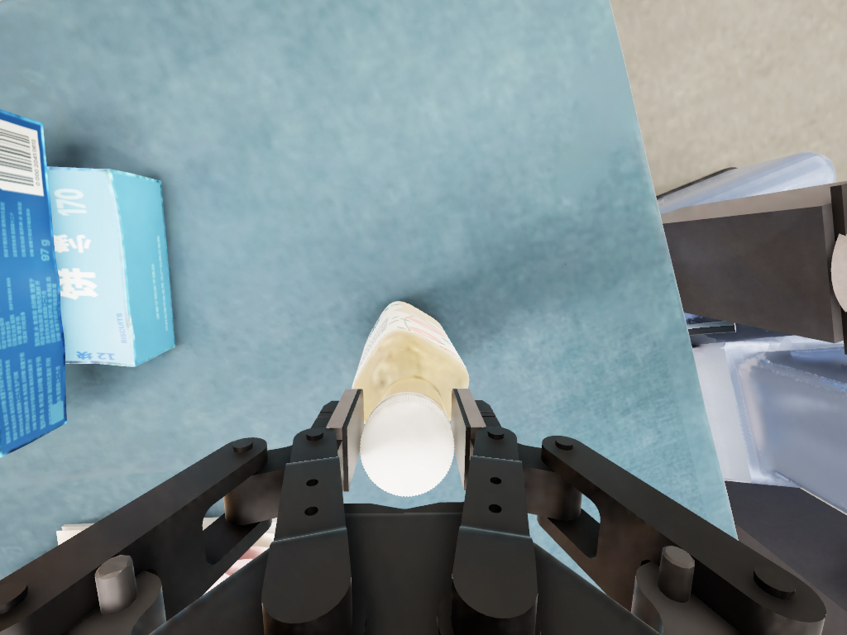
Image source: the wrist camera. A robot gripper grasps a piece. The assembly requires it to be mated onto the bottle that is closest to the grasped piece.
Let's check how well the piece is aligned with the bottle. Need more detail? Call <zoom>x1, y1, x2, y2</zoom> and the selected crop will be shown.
<zoom>320, 350, 490, 520</zoom>
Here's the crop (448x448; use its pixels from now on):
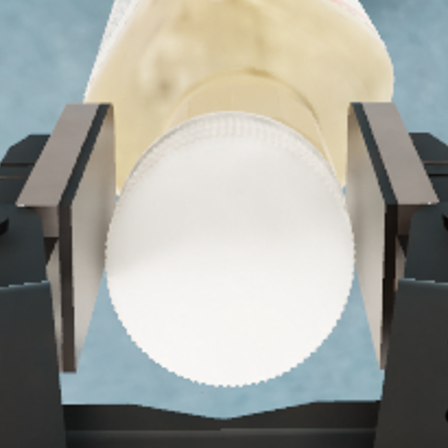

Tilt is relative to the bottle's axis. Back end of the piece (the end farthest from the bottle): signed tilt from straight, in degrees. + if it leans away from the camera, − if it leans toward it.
-15°

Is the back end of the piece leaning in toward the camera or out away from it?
toward

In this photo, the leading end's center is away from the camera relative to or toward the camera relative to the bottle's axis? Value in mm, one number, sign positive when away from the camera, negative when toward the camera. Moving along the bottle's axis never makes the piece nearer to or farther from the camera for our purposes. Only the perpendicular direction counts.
0

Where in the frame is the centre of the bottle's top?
(247, 201)

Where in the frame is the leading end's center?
(231, 228)

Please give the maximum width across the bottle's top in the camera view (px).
187

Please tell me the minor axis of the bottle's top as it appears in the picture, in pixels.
171

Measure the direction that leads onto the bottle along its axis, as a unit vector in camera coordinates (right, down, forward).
[-0.07, -0.17, 0.98]

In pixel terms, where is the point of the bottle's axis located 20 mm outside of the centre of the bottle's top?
(253, 261)

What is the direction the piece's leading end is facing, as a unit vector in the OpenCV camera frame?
[-0.04, 0.09, 1.00]

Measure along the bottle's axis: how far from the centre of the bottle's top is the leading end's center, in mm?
9 mm

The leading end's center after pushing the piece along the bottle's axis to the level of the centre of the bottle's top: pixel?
(229, 202)

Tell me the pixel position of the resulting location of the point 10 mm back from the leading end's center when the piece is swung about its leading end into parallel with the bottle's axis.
(233, 260)

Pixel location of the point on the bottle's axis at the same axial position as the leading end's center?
(250, 227)
